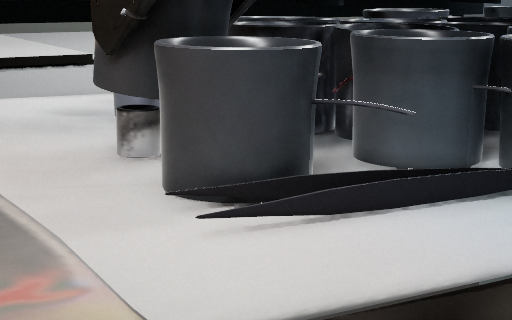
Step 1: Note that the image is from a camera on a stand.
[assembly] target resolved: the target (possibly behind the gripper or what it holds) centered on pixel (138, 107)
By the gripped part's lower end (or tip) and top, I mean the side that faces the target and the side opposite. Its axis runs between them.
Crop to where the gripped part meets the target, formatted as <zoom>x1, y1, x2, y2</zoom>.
<zoom>90, 0, 260, 170</zoom>
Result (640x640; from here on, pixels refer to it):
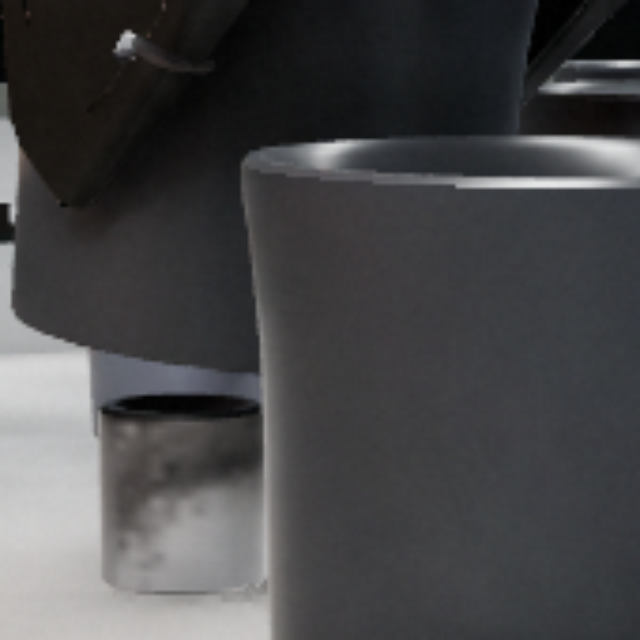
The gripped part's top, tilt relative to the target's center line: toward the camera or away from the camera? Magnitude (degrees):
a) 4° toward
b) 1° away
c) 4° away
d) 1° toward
a
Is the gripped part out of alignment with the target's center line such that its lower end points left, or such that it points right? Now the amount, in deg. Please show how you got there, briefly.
Lower end at [251, 329]
30 mm back along its center line: [276, 55]
If it were straight, that would be at [249, 52]
The difference has a component of 26.6 px right
At about 9.33 px/mm, that's 26.6 / 9.33 = 2.9 mm
Its top leans asin(2.9 / 30) = 6° that way, so its lower end points left
So: left, 6°
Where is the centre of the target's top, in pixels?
[182, 403]
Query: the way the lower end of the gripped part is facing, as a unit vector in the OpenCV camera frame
[-0.11, 0.96, 0.24]
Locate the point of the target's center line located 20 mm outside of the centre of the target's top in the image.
[179, 217]
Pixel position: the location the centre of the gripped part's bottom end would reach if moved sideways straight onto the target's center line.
[181, 338]
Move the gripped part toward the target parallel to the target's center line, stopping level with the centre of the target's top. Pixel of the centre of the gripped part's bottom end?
[252, 393]
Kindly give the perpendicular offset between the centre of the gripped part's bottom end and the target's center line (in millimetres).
10.9 mm
